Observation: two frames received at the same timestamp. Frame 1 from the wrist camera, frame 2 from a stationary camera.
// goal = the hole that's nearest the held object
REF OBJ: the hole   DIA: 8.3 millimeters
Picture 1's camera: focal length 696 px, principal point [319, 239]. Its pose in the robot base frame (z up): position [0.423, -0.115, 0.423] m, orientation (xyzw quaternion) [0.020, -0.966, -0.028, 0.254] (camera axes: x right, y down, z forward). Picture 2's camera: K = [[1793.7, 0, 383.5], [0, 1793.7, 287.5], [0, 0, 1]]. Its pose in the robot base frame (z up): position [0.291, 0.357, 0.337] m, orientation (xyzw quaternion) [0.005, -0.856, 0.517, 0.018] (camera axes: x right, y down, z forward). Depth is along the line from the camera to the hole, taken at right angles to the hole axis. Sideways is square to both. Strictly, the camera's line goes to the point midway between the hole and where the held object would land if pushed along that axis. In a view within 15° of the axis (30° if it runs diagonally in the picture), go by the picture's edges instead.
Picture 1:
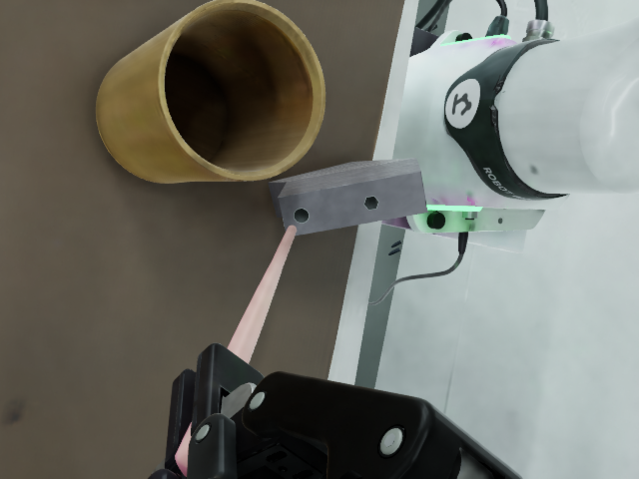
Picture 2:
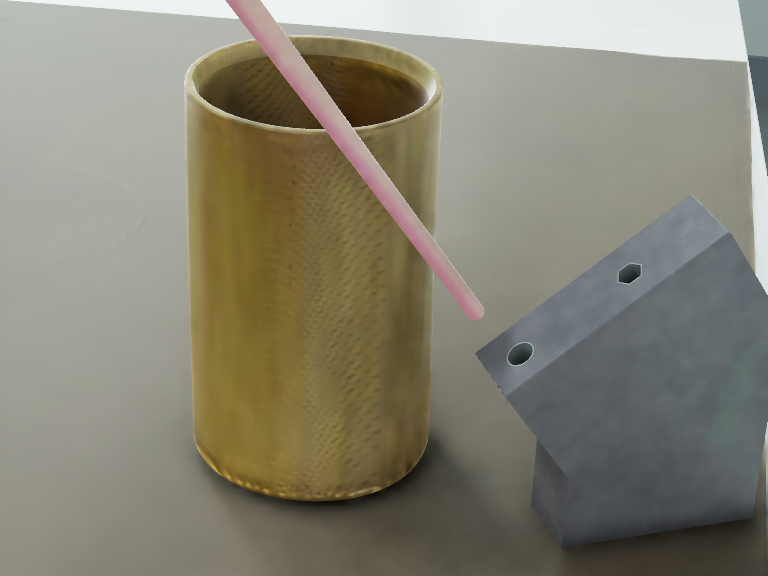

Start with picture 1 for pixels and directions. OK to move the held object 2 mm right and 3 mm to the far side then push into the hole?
Not yet. That move goes the wrong way. Move the held object 2 mm right and 3 mm to the near side. Then push it straight in.
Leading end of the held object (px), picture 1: [292, 229]
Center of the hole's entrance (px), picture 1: [301, 215]
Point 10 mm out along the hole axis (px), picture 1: [299, 220]
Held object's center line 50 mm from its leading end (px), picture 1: [280, 255]
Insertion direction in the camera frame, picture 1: [0.07, -0.28, 0.96]
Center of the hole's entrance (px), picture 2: [520, 353]
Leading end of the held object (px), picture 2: [478, 315]
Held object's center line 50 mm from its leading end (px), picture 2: [393, 202]
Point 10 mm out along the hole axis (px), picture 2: [505, 333]
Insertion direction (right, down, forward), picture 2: [0.50, 0.62, 0.61]
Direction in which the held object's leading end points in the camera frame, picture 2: [0.50, 0.63, 0.59]
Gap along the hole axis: 23 mm
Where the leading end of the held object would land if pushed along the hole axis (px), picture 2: [513, 362]
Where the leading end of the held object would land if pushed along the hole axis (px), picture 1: [296, 218]

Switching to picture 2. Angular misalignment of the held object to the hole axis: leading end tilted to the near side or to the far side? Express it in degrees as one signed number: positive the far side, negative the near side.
-1

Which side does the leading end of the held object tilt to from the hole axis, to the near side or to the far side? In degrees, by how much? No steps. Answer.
Near side, 1°
